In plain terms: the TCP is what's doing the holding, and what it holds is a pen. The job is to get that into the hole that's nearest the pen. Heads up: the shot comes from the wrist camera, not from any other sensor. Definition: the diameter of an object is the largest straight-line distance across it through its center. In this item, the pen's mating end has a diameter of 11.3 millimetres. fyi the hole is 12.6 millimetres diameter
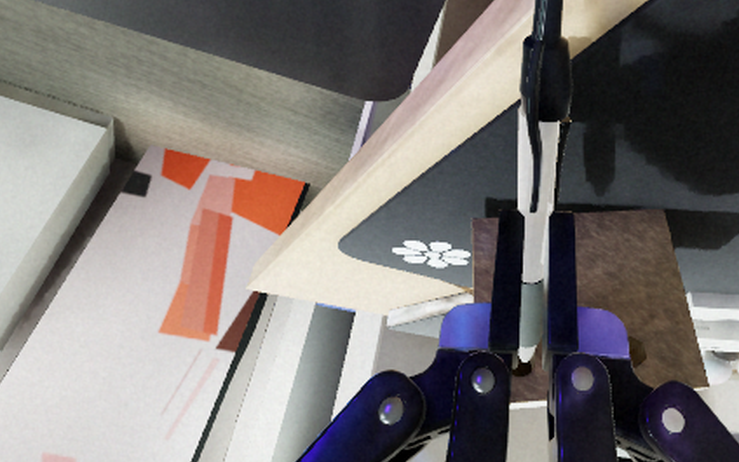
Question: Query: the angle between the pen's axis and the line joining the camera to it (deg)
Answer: 27.5°
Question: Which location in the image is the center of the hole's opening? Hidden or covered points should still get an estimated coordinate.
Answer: (520, 359)
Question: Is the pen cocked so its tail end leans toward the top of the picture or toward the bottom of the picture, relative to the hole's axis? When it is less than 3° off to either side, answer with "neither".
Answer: up
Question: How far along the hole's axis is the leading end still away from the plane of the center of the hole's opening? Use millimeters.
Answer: Can't tell exactly from nearly end-on: about 1 to 22 mm. A side view would help.
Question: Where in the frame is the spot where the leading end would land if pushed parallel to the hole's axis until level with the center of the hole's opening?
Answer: (524, 360)
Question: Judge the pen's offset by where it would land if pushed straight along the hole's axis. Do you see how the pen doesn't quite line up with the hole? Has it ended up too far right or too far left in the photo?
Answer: It's ended up too far right.
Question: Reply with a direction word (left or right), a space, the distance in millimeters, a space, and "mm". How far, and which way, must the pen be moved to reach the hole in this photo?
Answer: left 1.6 mm
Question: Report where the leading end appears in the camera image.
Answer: (525, 358)
